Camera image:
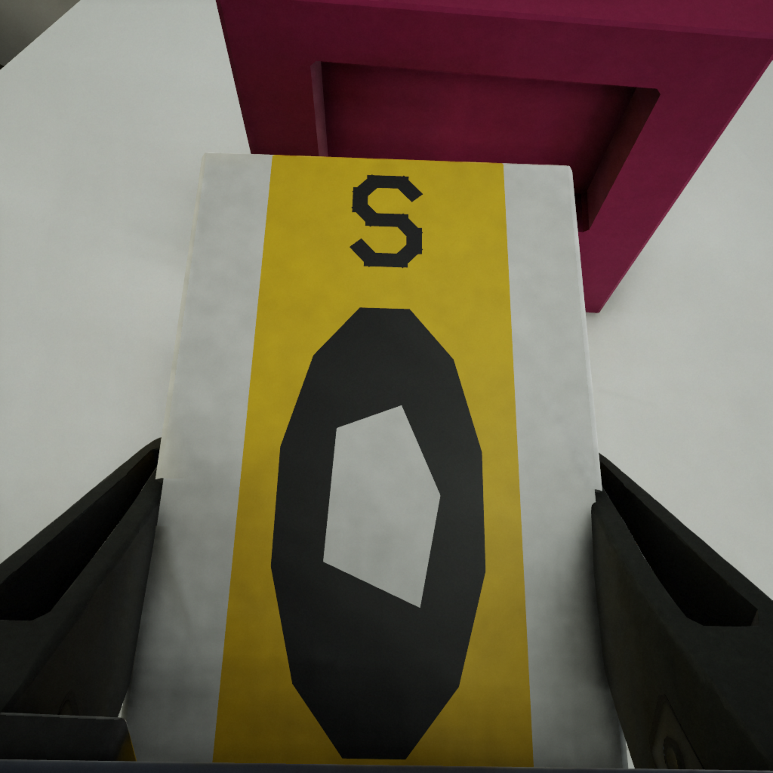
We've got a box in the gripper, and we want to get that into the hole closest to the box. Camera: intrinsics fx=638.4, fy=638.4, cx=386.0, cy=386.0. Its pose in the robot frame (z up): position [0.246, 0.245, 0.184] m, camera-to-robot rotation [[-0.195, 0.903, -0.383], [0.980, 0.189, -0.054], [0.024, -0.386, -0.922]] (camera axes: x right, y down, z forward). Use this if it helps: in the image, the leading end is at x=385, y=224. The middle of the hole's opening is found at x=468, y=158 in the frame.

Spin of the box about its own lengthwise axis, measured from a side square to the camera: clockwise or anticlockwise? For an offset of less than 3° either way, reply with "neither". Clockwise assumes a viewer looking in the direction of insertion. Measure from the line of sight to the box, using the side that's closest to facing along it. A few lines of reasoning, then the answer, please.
Across its leading end, its midline runs from x=226, y=218 to x=542, y=229
Square to the camera, that would run from x=226, y=219 to x=543, y=228
So it's rolled about 1° clockwise
Answer: neither

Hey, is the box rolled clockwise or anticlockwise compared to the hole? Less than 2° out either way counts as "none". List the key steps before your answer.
Across its leading end, its midline runs from x=226, y=218 to x=542, y=229
Matched to the hole, that would run from x=226, y=218 to x=542, y=229
So it's rolled about 0°
Answer: none

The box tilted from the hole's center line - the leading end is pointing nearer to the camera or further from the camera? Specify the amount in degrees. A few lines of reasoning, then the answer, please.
Leading end at x=385, y=224
50 mm back along its center line: x=379, y=451
If it were straight, that would be at x=364, y=446
The difference has a component of 4.3 px further from the camera
At about 1.62 px/mm, that's 4.3 / 1.62 = 2.7 mm
Its tail end leans asin(2.7 / 50) = 3° that way, so its leading end points nearer to the camera
Answer: 3° nearer

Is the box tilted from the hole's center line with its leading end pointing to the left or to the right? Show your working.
Leading end at x=385, y=224
50 mm back along its center line: x=379, y=451
If it were straight, that would be at x=364, y=446
The difference has a component of 14.8 px to the right
At about 5.35 px/mm, that's 14.8 / 5.35 = 2.8 mm
Its tail end leans asin(2.8 / 50) = 3° that way, so its leading end points to the left
Answer: Left

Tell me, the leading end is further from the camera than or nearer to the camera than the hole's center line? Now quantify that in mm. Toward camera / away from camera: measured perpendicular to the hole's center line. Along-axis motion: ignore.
5.6 mm nearer

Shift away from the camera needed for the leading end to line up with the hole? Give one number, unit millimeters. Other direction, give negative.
5.6

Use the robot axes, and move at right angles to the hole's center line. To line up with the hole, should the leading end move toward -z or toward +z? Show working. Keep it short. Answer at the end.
Move to the right ≈ 17.8 mm, along [-0.12, 0.99, 0.04]
Move further from the camera ≈ 5.6 mm, along [-0.01, 0.04, -1.00]
z: 17.8 × 0.04 + 5.6 × -1.0 = -4.9 mm
Answer: -z

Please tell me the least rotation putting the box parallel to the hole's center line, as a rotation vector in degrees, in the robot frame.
[0, -3, -3]

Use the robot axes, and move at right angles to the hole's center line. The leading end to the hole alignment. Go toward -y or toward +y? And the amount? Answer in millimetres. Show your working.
Move to the right ≈ 17.8 mm, along [-0.12, 0.99, 0.04]
Move further from the camera ≈ 5.6 mm, along [-0.01, 0.04, -1.00]
y: 17.8 × 0.99 + 5.6 × 0.04 = 17.8 mm
Answer: 17.8 mm +y
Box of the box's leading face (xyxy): [201, 147, 573, 280]
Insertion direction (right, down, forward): [0.08, -0.92, 0.39]
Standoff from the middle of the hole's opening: 24.1 mm
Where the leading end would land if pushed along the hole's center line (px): x=393, y=137
